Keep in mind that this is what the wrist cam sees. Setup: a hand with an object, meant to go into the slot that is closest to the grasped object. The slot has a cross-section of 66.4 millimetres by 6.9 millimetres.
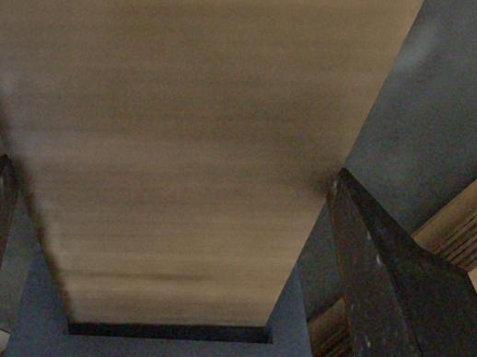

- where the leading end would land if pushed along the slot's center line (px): [166, 324]
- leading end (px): [166, 322]
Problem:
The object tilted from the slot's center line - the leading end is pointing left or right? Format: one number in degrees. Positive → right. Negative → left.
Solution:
-1.0
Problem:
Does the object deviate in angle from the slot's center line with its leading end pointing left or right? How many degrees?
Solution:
left, 1.0 degrees
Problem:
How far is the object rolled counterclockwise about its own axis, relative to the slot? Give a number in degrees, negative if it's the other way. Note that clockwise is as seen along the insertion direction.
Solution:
1.7
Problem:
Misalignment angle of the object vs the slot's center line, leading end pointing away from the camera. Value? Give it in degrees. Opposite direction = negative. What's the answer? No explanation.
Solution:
15.1
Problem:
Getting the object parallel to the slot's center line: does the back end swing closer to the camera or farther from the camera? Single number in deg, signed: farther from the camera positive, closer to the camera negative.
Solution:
15.1
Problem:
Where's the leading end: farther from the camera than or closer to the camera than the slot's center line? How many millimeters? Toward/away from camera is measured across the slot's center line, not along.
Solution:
farther, 2.2 mm
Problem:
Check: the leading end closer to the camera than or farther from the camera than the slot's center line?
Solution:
farther
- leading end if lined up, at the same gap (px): [169, 327]
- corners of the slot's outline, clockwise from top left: [66, 316], [271, 326], [273, 344], [62, 334]
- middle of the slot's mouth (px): [168, 330]
